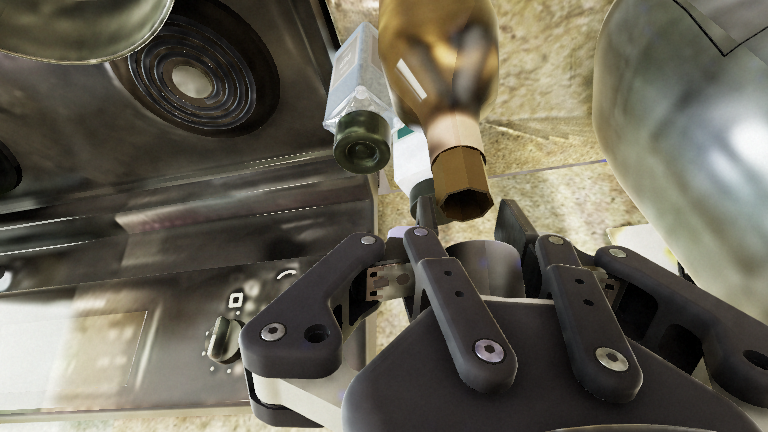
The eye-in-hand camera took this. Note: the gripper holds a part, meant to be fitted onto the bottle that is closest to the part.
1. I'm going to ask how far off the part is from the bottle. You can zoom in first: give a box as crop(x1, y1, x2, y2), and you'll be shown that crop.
crop(380, 140, 580, 340)
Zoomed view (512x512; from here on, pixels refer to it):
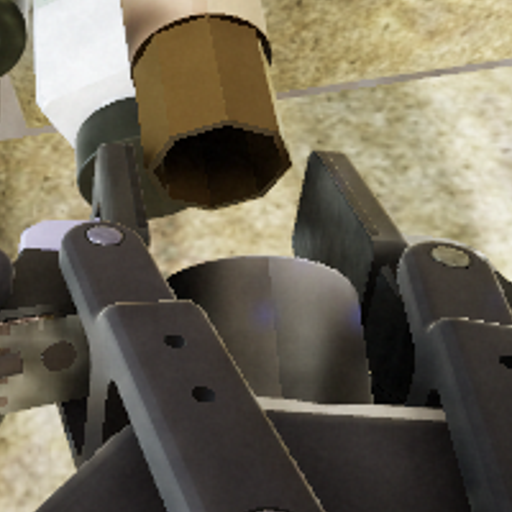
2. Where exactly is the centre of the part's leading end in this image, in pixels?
x=249, y=297
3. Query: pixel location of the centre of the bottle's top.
x=218, y=168
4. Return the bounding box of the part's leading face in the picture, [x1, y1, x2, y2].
[148, 250, 356, 336]
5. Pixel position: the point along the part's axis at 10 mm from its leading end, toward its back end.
x=254, y=359
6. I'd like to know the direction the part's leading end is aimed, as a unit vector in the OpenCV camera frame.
[0.06, -0.85, 0.52]
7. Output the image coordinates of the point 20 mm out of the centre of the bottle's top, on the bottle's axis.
x=236, y=263
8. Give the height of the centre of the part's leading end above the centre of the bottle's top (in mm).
28.8 mm
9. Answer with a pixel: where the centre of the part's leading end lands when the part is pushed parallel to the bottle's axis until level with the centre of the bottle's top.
x=222, y=153
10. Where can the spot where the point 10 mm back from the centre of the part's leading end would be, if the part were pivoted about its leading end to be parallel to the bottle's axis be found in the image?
x=260, y=356
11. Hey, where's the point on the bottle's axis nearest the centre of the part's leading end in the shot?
x=244, y=310
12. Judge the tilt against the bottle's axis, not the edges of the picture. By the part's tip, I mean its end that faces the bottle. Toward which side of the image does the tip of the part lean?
Right
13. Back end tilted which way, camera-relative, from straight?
Away from the camera.
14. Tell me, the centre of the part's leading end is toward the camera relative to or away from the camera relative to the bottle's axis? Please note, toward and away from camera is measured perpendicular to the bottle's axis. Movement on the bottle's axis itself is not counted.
toward
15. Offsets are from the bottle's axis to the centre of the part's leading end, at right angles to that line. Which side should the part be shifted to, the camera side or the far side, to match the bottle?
The far side, 4.0 mm.
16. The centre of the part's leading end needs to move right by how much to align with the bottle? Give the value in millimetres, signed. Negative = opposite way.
-1.1
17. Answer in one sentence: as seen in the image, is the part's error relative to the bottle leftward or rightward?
Its error is rightward.
